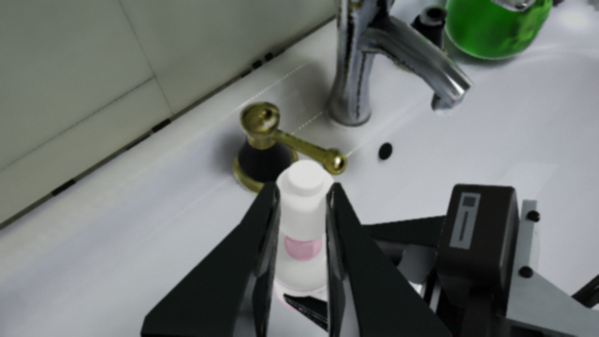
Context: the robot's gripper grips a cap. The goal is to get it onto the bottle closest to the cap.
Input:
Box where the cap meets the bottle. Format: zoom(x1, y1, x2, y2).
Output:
zoom(210, 130, 370, 290)
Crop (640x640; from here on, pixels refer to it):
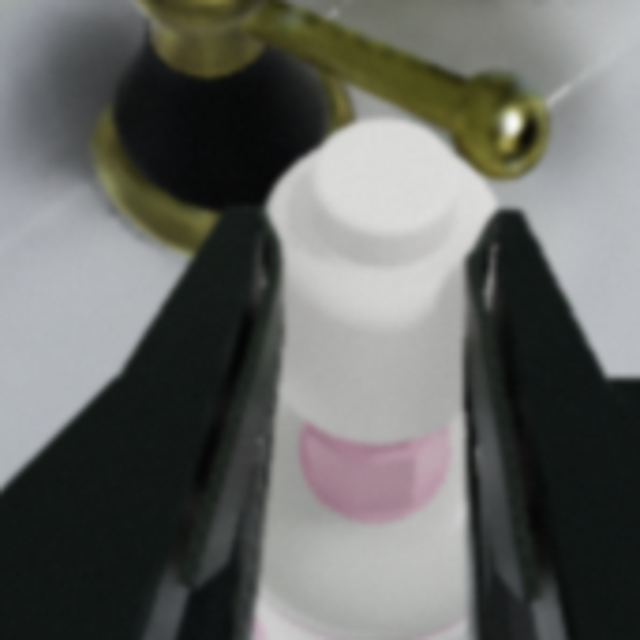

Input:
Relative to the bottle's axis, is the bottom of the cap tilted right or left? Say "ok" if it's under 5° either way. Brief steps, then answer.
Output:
Bottom at x=377, y=347
20 mm back along its center line: x=382, y=233
If it were straight, that would be at x=376, y=266
The difference has a component of 7.2 px right
At about 10.33 px/mm, that's 7.2 / 10.33 = 0.7 mm
Its back end leans asin(0.7 / 20) = 2° that way, so its bottom points left
Answer: ok

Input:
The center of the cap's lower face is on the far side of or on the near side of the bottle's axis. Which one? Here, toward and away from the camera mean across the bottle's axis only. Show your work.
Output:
Bottom at x=377, y=347, bottle at x=373, y=395
Gap along the axis ≈ 24.3 mm
Pushed straight on, it lands at x=379, y=425
Its miss has a component of 30.0 px to the near side
Scale that way ≈ 7.88 px/mm
Offset = 30.0 / 7.88 = 3.8 mm
Answer: near side

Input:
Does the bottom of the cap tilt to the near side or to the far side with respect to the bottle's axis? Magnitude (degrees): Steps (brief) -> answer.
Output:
If it were straight, the cap would be seen about 23° from end-on
It's seen about 33° from end-on
Its back end leans 33 - 23 = 10° to the far side, so its bottom points to the near side
Answer: 10° to the near side

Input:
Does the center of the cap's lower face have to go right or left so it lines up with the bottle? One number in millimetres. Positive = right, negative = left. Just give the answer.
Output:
-0.6

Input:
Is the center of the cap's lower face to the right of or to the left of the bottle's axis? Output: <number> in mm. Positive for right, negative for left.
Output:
0.6

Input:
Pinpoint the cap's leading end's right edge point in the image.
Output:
x=488, y=346
